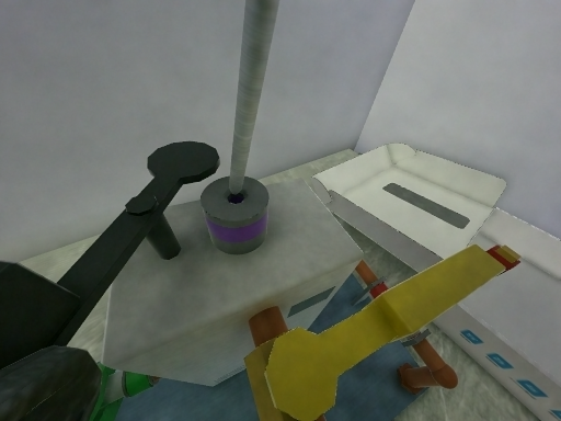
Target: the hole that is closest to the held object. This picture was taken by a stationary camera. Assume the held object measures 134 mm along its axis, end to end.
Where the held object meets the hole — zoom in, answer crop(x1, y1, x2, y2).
crop(160, 90, 280, 210)
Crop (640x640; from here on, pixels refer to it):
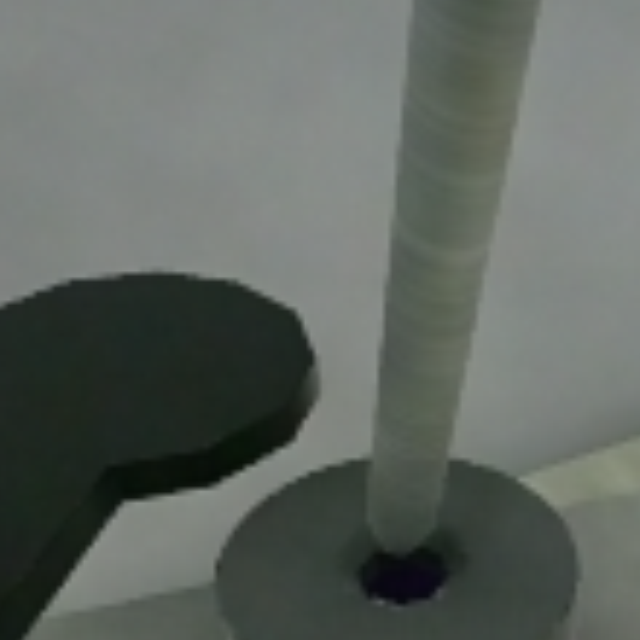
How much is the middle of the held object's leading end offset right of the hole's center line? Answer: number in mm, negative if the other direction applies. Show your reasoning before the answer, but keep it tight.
Lower end at (397, 542), hole at (402, 559)
Gap along the axis ≈ 2.3 mm
Pushed straight in, it lands at (399, 564)
Its miss has a component of 3.2 px left
Scale that way ≈ 13.07 px/mm
Offset = 3.2 / 13.07 = 0.2 mm
=> -0.2
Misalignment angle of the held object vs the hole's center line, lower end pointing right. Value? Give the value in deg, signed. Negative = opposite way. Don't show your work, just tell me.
-7
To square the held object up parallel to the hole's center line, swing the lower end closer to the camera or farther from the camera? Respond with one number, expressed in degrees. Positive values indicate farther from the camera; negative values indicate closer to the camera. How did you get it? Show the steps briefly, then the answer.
If it were straight, the held object would be seen about 49° from end-on
It's seen about 30° from end-on
Its back end leans 49 - 30 = 19° closer to the camera, so its lower end points farther from the camera
=> -19
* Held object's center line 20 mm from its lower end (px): (421, 374)
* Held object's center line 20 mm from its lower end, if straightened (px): (371, 301)
